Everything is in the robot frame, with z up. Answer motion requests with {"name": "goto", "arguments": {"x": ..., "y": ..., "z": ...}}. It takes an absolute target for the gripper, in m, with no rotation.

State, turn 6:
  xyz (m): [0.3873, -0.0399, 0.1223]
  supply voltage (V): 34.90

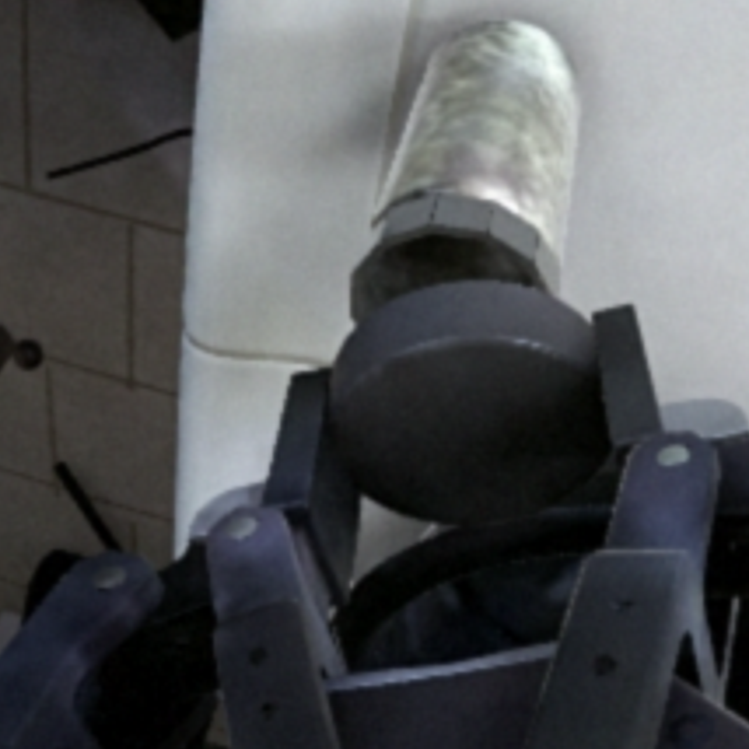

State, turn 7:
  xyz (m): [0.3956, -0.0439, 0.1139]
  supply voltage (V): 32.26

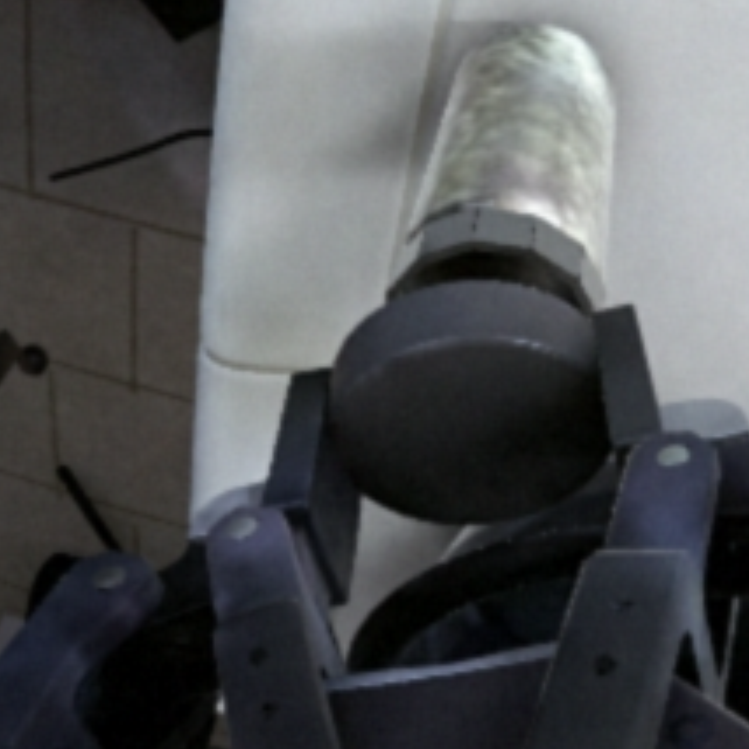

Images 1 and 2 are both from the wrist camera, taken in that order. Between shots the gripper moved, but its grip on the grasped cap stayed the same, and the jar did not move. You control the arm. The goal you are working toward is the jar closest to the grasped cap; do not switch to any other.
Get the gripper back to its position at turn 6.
{"name": "goto", "arguments": {"x": 0.3873, "y": -0.0399, "z": 0.1223}}
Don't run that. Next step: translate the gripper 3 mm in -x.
{"name": "goto", "arguments": {"x": 0.3926, "y": -0.0439, "z": 0.1139}}
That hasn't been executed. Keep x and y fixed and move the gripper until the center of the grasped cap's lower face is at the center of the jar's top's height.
{"name": "goto", "arguments": {"x": 0.3956, "y": -0.0439, "z": 0.0926}}
